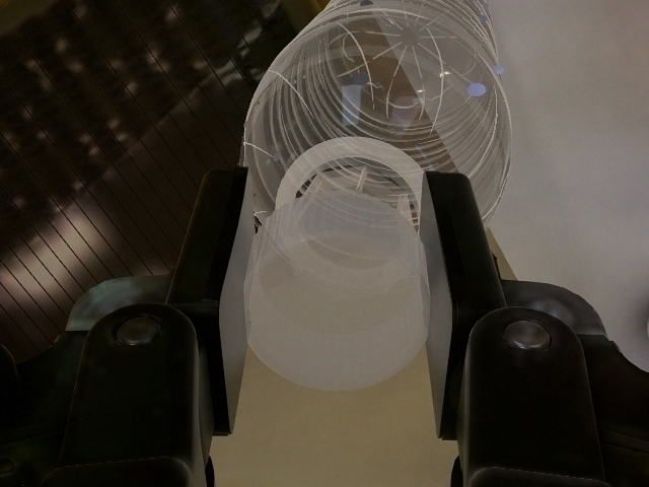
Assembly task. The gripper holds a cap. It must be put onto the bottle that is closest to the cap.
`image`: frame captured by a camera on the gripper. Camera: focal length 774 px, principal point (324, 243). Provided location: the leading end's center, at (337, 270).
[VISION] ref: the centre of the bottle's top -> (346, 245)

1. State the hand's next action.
Swing the cap's tail end 8 deg left, pivoting on its leading end. Move the cap 2.8 mm away from the camera. Then slide it straight on.
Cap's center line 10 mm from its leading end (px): (335, 305)
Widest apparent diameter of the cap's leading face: 181 px
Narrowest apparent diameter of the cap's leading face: 154 px
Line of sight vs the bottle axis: 27 deg
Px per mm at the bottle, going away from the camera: 4.9
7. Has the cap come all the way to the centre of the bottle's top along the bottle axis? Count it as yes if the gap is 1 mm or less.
No
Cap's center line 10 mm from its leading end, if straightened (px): (327, 301)
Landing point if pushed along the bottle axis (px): (349, 231)
